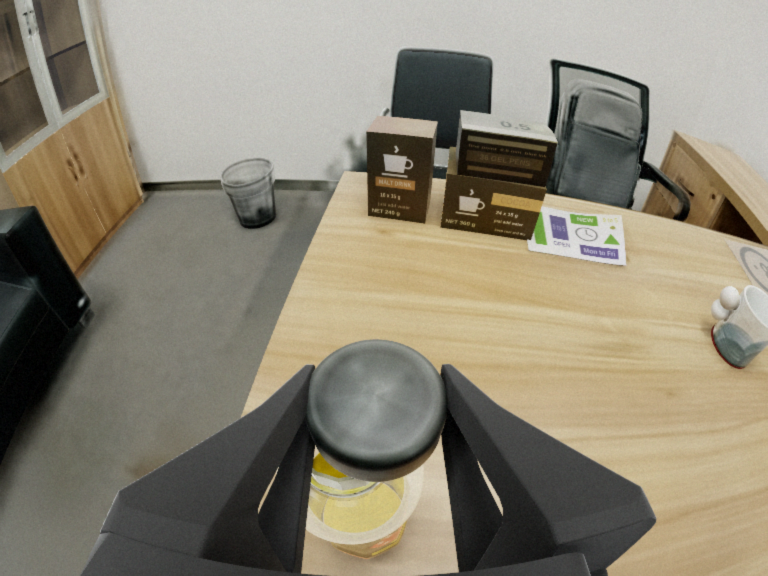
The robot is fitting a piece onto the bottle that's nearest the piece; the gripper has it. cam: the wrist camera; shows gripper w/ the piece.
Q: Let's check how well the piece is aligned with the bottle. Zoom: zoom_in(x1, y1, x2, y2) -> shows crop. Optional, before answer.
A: zoom_in(300, 266, 610, 576)
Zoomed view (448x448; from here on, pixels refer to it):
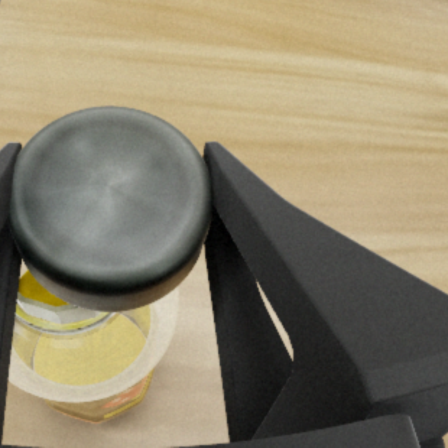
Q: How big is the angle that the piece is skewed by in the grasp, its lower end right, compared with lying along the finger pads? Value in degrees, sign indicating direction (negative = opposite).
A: 1
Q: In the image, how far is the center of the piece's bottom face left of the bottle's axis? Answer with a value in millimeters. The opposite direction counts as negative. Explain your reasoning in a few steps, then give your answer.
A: Lower end at x=110, y=221, bottle at x=60, y=244
Gap along the axis ≈ 19.1 mm
Pushed straight on, it lands at x=110, y=250
Its miss has a component of 49.4 px right
Scale that way ≈ 3.98 px/mm
Offset = 49.4 / 3.98 = 12.4 mm
Final answer: -12.4
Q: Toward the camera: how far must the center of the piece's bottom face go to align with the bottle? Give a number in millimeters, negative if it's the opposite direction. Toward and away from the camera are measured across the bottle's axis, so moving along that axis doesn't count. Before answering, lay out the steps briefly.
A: Lower end at x=110, y=221, bottle at x=60, y=244
Gap along the axis ≈ 19.1 mm
Pushed straight on, it lands at x=110, y=250
Its miss has a component of 13.0 px toward the camera
Scale that way ≈ 3.64 px/mm
Offset = 13.0 / 3.64 = 3.6 mm
Final answer: -3.6
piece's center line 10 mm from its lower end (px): x=109, y=202
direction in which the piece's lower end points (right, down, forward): [0.00, 0.68, 0.73]
